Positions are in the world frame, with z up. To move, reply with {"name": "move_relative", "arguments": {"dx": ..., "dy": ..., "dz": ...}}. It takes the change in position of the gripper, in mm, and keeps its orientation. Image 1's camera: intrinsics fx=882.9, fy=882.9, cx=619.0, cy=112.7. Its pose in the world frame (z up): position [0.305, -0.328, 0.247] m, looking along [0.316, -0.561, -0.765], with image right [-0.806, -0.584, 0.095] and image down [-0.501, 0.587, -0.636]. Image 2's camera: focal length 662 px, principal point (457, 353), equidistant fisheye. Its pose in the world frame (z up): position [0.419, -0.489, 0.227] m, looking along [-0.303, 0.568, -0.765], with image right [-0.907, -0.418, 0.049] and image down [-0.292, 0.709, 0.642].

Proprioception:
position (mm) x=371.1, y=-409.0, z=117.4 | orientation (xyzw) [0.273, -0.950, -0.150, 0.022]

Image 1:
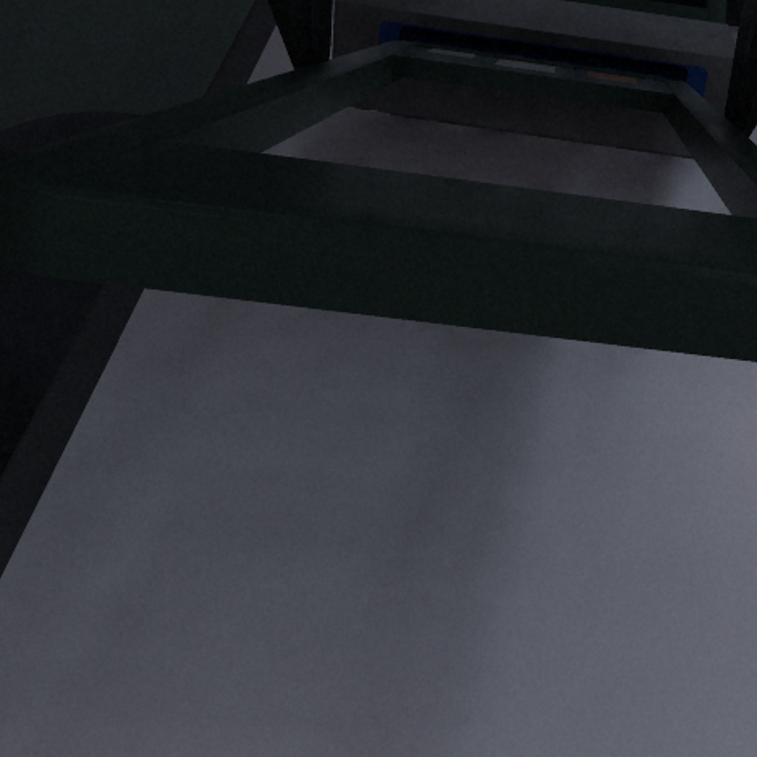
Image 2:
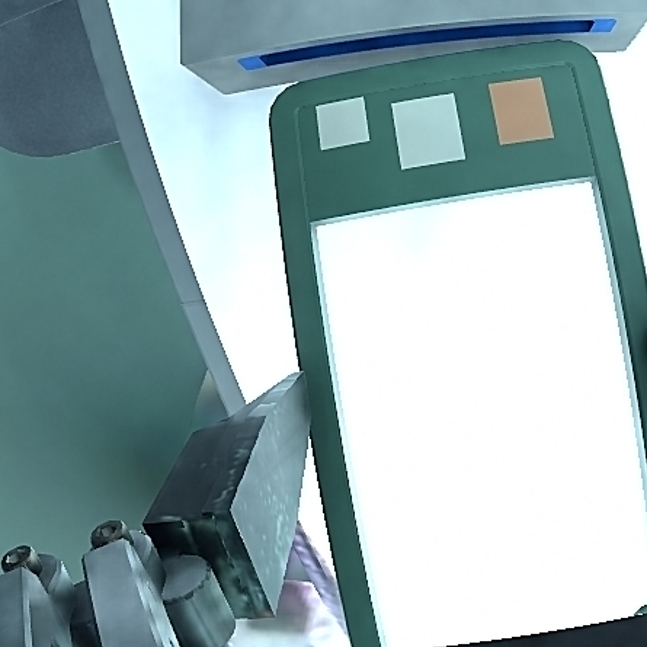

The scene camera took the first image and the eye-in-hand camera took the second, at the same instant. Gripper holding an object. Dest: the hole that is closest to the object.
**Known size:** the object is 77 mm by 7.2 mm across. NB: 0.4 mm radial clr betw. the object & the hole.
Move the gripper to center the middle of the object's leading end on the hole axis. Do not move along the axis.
{"name": "move_relative", "arguments": {"dx": 0.8, "dy": -0.8, "dz": 1.7}}
